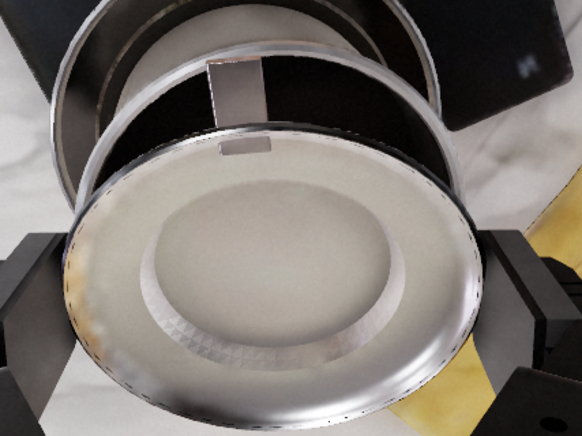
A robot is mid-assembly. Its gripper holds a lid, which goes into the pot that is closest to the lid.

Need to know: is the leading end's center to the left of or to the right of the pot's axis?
left
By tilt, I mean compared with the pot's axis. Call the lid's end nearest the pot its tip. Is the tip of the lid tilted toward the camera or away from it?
toward
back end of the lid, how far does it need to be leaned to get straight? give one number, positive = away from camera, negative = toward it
-11°
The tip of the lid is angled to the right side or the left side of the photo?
It is angled to the right side.
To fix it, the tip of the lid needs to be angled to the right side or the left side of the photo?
It needs to be angled to the left side.
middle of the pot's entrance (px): [276, 233]
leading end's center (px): [272, 260]
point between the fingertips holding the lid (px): [273, 279]
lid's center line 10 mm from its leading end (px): [272, 301]
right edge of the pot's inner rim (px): [454, 188]
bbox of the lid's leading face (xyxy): [150, 163, 394, 343]
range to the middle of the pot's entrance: 16.0 cm
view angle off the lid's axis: 44°
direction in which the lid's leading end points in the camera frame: [0.01, -0.56, 0.83]
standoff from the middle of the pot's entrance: 0.84 cm
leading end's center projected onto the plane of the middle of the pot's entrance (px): [267, 237]
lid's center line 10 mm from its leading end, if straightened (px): [279, 291]
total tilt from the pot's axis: 14°
